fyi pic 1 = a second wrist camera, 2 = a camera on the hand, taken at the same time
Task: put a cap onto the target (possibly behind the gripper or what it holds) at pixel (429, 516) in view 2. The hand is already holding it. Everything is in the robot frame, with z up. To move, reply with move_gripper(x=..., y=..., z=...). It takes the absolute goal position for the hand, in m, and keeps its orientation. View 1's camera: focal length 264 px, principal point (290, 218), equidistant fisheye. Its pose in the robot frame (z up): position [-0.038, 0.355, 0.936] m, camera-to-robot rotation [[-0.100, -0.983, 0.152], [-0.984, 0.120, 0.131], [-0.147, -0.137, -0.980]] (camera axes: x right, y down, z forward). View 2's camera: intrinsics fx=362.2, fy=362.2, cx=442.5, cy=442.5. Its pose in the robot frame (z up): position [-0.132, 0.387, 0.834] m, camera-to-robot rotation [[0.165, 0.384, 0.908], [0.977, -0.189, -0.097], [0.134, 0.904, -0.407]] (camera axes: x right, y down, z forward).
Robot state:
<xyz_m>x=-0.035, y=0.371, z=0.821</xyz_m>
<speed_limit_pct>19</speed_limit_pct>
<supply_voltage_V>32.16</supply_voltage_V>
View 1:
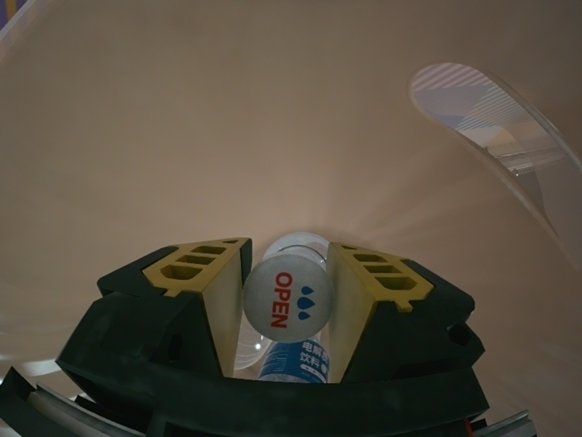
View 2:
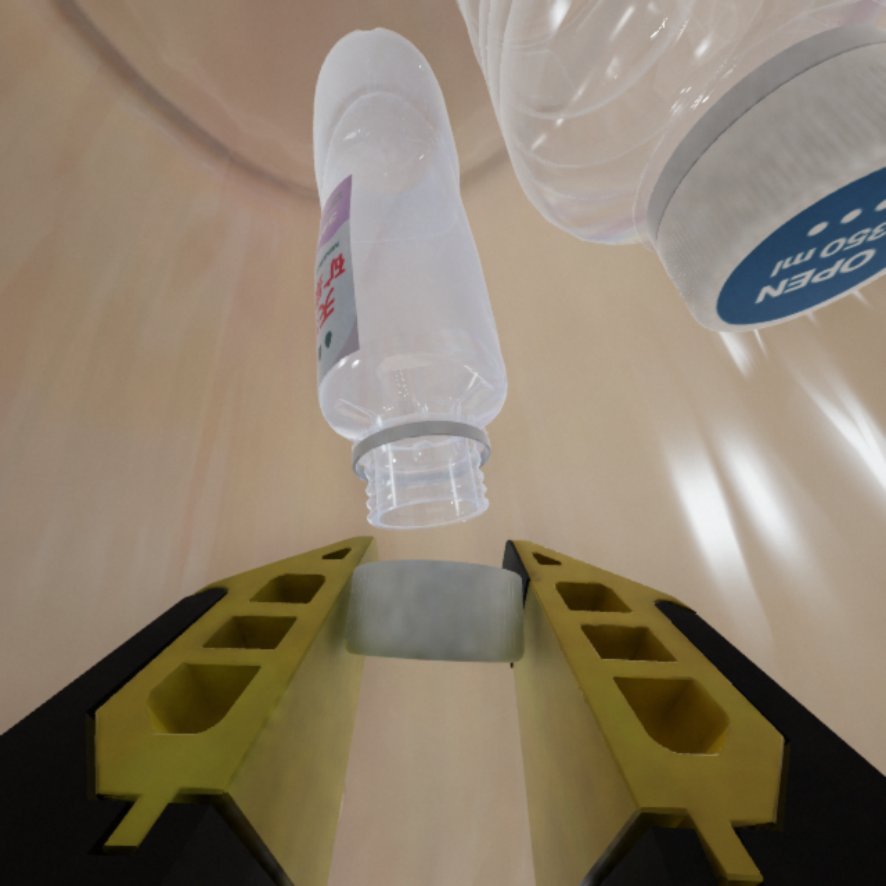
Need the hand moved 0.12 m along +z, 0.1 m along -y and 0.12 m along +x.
move_gripper(x=0.085, y=0.271, z=0.941)
